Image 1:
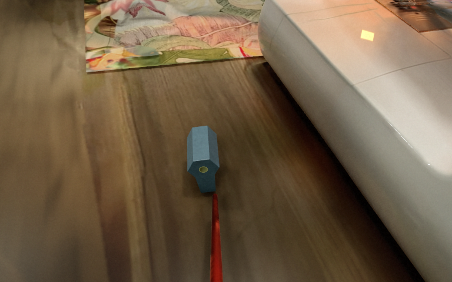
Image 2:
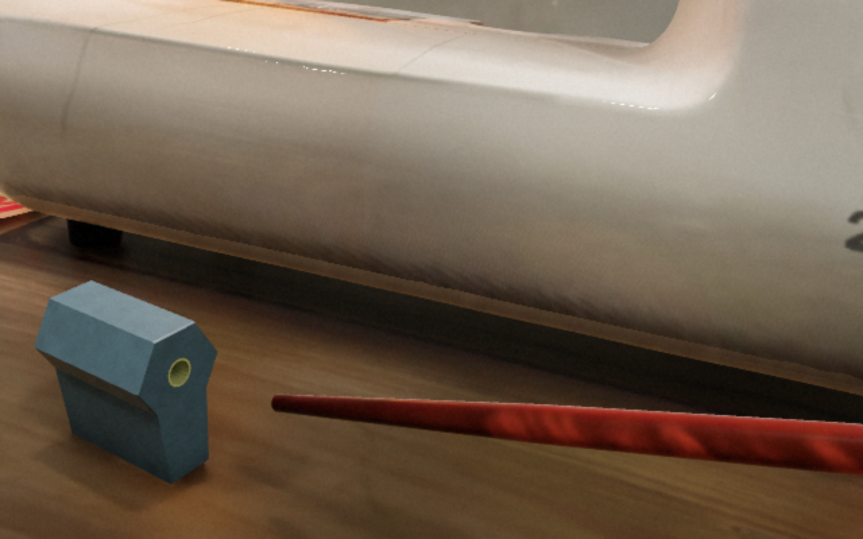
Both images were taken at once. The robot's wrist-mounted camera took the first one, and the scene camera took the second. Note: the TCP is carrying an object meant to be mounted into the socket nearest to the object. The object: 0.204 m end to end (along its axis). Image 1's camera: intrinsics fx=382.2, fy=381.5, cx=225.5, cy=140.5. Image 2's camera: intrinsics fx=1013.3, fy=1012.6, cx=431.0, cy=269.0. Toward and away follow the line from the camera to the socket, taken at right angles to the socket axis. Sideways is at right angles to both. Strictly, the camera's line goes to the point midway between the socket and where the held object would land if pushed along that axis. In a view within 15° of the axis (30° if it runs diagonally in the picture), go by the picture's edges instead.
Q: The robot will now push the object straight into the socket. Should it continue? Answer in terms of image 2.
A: Not yet. Swing the object's back end 12 degrees down in the image and 13 degrees farther from the camera, pivoting on its leading end. Shift the object 2.0 mm down in the image and 6.6 mm closer to the camera. Then guide it straight in.
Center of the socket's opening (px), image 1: (203, 169)
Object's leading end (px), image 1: (215, 195)
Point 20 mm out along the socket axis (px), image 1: (204, 193)
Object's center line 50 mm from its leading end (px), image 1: (215, 250)
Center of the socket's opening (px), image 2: (179, 372)
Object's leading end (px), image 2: (274, 402)
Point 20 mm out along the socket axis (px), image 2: (250, 403)
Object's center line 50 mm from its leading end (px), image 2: (475, 420)
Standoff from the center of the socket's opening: 20.3 mm
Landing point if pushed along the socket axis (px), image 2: (203, 372)
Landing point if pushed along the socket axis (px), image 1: (213, 171)
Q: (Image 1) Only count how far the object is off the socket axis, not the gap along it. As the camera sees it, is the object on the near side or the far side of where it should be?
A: the far side
